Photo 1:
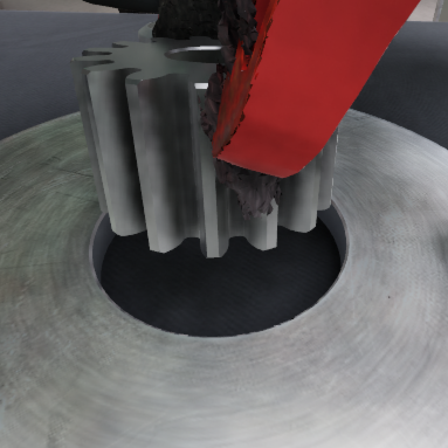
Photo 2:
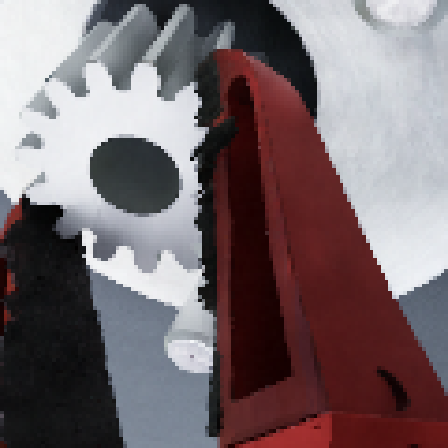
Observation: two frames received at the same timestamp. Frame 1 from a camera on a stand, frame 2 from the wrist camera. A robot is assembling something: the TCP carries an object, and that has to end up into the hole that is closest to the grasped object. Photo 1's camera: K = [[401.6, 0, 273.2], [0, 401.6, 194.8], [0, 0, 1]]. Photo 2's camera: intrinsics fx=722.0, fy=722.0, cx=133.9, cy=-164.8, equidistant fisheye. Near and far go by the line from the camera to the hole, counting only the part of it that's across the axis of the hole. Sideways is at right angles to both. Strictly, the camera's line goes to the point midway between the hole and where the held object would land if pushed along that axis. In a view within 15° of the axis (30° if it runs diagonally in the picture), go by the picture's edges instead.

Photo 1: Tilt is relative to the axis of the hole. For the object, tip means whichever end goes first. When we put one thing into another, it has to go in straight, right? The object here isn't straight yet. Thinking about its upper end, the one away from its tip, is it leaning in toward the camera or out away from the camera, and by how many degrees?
Out away from the camera, 9 degrees.
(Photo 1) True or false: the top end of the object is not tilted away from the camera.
False
